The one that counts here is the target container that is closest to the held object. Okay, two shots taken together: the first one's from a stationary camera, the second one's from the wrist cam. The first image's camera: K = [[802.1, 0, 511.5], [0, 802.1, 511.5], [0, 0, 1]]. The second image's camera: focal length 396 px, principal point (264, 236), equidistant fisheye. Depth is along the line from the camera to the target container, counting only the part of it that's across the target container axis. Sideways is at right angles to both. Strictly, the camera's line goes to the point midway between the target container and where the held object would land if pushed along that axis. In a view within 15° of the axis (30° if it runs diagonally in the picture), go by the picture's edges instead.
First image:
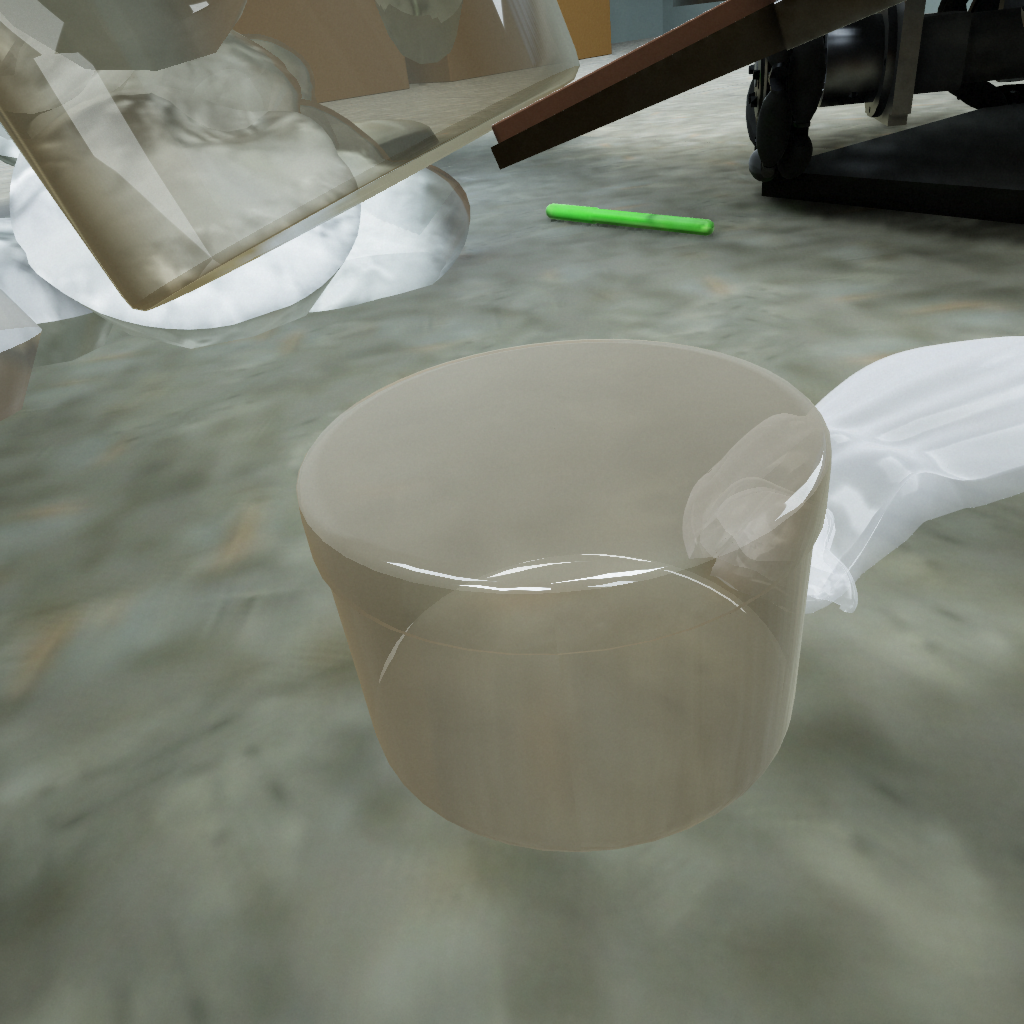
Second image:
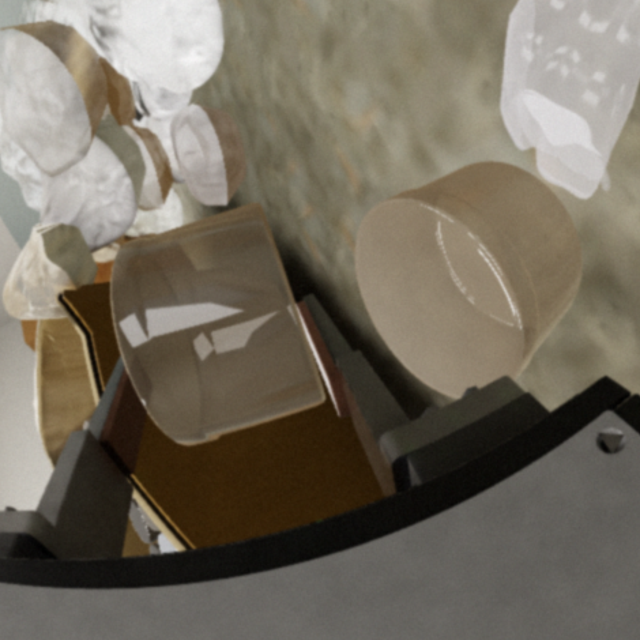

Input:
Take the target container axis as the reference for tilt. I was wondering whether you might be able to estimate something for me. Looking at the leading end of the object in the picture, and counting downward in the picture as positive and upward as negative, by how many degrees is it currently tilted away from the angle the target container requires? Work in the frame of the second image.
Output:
+11°
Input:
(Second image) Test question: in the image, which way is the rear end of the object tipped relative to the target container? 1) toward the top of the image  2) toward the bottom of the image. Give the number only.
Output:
1
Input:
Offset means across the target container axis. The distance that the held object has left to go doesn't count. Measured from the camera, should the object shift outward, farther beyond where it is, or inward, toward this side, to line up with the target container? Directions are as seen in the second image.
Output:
Inward
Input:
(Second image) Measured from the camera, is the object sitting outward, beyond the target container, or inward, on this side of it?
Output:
Outward
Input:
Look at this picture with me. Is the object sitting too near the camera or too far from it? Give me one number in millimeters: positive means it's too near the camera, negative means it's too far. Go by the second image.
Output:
-24.2 mm
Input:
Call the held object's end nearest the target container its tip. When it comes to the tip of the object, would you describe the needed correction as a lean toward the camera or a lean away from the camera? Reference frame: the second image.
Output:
Away
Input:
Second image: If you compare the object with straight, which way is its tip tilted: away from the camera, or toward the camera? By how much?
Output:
Toward the camera, 18 degrees
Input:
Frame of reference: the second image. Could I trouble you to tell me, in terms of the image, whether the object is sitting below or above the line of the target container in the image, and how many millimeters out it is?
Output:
Above, 31.6 mm
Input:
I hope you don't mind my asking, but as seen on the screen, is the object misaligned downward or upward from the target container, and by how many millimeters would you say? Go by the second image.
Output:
Upward, 31.6 mm
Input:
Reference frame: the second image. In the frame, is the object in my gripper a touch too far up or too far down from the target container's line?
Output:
up
